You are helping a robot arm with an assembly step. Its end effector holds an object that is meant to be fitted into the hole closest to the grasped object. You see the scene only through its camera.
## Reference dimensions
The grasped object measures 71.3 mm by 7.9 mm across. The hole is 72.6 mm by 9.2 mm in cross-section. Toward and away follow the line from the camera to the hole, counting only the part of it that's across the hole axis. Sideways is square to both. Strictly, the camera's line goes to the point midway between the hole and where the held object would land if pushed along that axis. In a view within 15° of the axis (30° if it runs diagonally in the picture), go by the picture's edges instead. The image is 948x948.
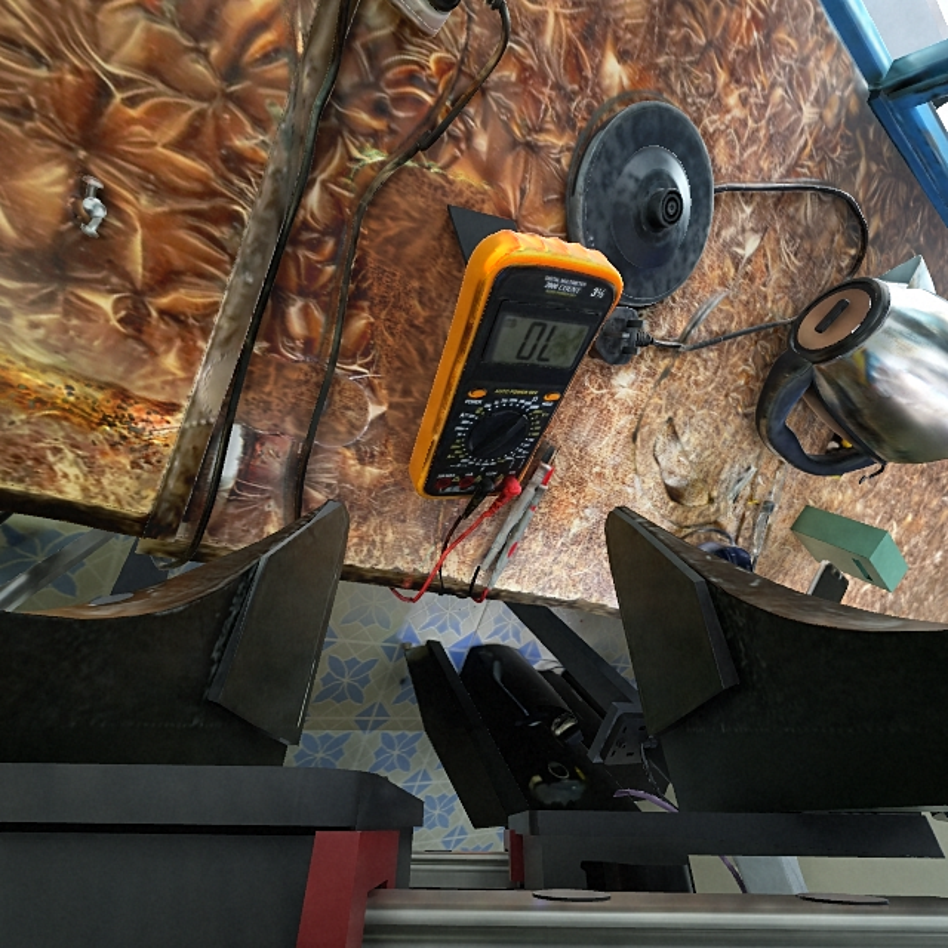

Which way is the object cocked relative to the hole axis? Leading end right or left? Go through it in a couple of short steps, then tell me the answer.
Leading end at x=836, y=570
30 mm back along its center line: x=827, y=589
If it were straight, that would be at x=824, y=588
The difference has a component of 3.0 px right
At about 0.96 px/mm, that's 3.0 / 0.96 = 3.1 mm
Its tail end leans asin(3.1 / 30) = 6° that way, so its leading end points left
So: Left
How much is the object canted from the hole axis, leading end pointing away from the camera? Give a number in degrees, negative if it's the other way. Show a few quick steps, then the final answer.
If it were straight, the object would be seen about 77° from end-on
It's seen about 74° from end-on
Its tail end leans 77 - 74 = 3° closer to the camera, so its leading end points farther from the camera
So: 3
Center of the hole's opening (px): x=862, y=570
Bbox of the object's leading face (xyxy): [824, 559, 849, 580]
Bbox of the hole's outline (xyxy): [852, 558, 872, 581]
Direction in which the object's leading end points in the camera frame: [0.52, -0.85, 0.11]
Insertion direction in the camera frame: [0.57, -0.82, 0.01]
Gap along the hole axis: 18.7 mm
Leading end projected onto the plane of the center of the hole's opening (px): x=844, y=558
